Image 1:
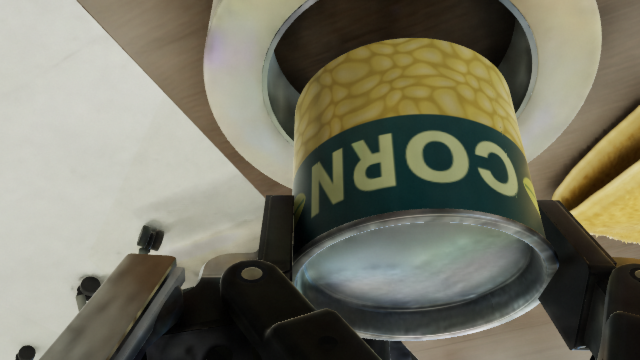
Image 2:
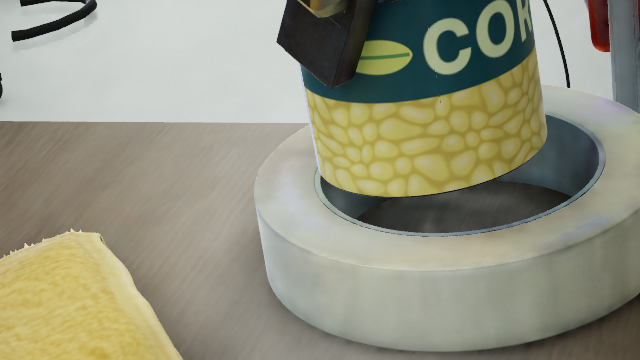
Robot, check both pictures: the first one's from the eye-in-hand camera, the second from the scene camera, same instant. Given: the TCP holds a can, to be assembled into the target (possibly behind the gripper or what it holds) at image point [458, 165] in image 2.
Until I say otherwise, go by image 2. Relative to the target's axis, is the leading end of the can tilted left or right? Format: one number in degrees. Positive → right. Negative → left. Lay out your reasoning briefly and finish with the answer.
Leading end at [432, 148]
30 mm back along its center line: [415, 46]
If it were straight, that would be at [421, 47]
The difference has a component of 6.0 px left
At about 3.74 px/mm, that's 6.0 / 3.74 = 1.6 mm
Its tail end leans asin(1.6 / 30) = 3° that way, so its leading end points right
Final answer: 3
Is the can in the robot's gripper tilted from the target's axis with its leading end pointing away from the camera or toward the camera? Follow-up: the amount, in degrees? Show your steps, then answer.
If it were straight, the can would be seen about 65° from end-on
It's seen about 67° from end-on
Its tail end leans 67 - 65 = 2° away from the camera, so its leading end points toward the camera
Final answer: Toward, 2°
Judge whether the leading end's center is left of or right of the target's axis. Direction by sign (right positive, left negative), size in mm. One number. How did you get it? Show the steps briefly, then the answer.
Leading end at [432, 148], target at [458, 165]
Gap along the axis ≈ 4.1 mm
Pushed straight in, it lands at [433, 161]
Its miss has a component of 24.6 px left
Scale that way ≈ 3.65 px/mm
Offset = 24.6 / 3.65 = 6.7 mm
Final answer: -6.7
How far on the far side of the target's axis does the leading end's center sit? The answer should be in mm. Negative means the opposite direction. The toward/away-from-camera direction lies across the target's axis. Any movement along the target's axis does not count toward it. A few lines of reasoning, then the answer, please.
Image 2: leading end at [432, 148], target at [458, 165]
Image 1: leading end at [401, 118], target at [397, 89]
Let g be the gap along the axis, d the offset away from image 2's camera, and s the offset to the right in image 2
s ≈ -6.7 mm
In image 2 it looks 5.5 mm out along the axis: 0.9 g + 0.44 d = 5.5
In image 1 it looks 0.1 mm across the axis (right is positive): -0.84 d - 0.54 s = 0.1
Solving: g = 4.1 mm, d = 4.2 mm
Final answer: 4.2
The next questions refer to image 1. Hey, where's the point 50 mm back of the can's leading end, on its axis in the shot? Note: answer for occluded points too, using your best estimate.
[416, 267]
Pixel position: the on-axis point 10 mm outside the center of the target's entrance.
[400, 113]
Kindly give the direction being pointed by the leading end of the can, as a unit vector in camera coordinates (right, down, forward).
[0.00, -0.80, 0.59]
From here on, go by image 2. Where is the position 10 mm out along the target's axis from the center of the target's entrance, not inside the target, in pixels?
[455, 132]
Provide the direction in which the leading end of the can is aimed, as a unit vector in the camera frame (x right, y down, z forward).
[0.17, 0.90, 0.39]
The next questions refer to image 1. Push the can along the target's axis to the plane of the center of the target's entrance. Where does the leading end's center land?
[400, 109]
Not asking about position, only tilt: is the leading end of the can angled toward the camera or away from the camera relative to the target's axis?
Toward
